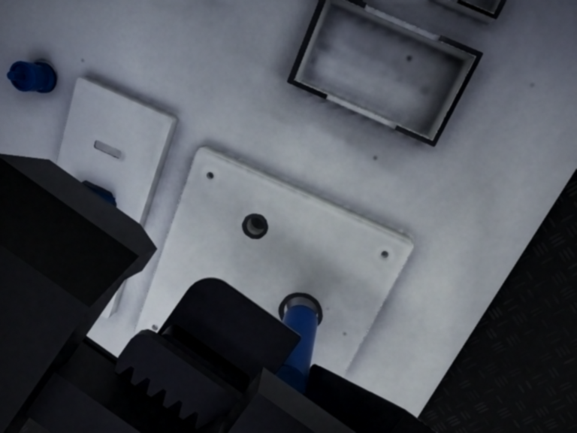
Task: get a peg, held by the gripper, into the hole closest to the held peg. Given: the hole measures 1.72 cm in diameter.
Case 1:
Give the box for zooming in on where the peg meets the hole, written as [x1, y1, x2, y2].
[210, 240, 380, 410]
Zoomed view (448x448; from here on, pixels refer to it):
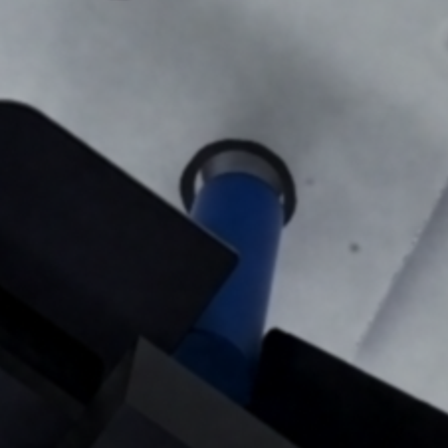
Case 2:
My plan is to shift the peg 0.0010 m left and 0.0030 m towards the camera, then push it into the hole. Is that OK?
Not yet. That move goes the wrong way. Shift the peg 0.0010 m left and 0.0030 m away from the camera. Then push it straight in.
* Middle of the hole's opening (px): (238, 192)
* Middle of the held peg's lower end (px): (238, 212)
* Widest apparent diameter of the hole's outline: 91 px
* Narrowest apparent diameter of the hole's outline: 80 px
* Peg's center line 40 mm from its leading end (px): (205, 343)
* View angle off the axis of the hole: 28°
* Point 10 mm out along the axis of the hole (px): (231, 217)
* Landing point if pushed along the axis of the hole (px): (247, 180)
